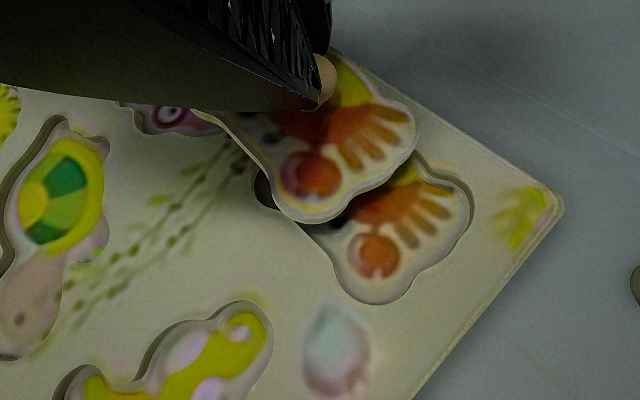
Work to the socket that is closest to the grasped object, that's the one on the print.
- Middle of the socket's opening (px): (354, 189)
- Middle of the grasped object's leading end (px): (299, 112)
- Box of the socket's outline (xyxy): [252, 101, 474, 304]
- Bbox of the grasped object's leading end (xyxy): [186, 25, 415, 224]
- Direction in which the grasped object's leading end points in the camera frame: [-0.06, 0.35, 0.93]
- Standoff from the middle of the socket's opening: 15 mm
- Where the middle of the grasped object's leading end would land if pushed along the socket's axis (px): (308, 142)
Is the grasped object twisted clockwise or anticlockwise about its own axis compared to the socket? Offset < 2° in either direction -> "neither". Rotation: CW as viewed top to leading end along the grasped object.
neither
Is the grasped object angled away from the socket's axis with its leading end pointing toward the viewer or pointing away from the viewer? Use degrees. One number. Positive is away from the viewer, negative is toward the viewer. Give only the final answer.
3
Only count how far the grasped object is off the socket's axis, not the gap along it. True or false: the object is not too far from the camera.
False
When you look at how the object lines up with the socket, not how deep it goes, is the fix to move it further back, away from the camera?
No
